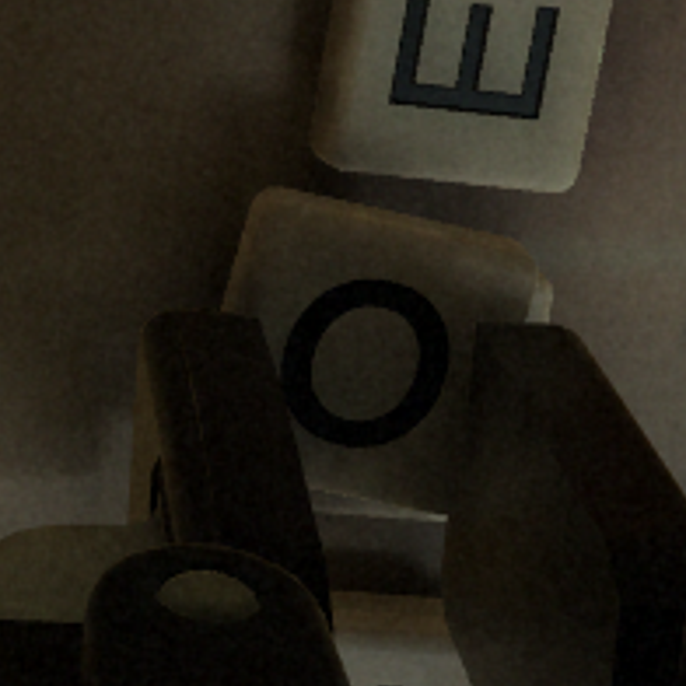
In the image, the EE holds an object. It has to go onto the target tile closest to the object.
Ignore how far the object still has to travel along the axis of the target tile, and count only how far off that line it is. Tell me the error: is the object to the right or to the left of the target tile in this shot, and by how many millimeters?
To the left, 6.9 millimeters

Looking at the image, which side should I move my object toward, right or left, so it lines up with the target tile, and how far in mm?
Right, 6.9 mm

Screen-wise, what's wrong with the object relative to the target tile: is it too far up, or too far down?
It's too far up on the screen.

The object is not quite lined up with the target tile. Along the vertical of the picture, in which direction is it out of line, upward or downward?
Upward

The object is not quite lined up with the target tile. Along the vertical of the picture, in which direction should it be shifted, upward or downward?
Downward

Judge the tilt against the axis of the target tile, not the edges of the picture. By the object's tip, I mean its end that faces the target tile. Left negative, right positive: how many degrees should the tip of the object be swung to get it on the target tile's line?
-7°

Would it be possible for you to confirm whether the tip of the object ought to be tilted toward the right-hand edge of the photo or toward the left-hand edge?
It ought to be tilted toward the left-hand edge.

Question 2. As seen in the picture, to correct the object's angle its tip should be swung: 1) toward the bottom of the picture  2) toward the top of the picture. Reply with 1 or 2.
1

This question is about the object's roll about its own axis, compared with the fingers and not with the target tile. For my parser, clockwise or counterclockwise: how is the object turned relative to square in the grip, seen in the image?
clockwise

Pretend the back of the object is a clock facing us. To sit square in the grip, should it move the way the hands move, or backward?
It should move backward, 11°.

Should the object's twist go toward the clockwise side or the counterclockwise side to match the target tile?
counterclockwise

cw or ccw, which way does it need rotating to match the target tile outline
ccw

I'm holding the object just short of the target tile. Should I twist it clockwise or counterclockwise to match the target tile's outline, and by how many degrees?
Counterclockwise, 5 degrees.
